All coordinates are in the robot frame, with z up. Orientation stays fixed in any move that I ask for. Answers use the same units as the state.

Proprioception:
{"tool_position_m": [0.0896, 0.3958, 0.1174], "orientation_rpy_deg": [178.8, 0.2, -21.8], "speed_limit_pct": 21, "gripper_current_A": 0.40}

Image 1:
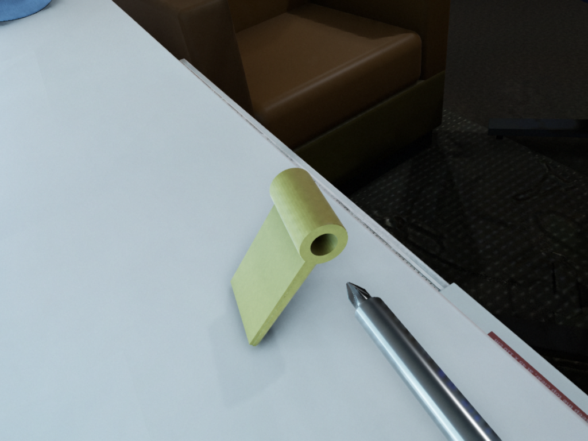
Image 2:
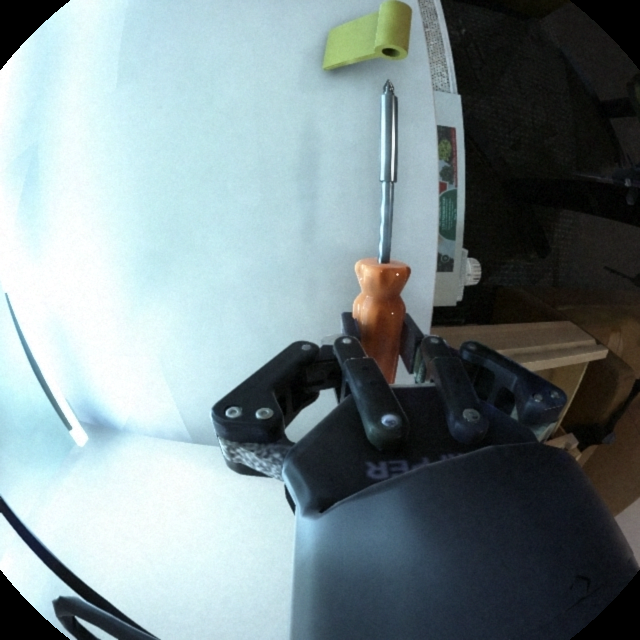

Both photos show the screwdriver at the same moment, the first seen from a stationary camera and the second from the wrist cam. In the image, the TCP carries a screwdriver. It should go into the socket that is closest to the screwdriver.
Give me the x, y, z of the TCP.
[0.0896, 0.3958, 0.1174]
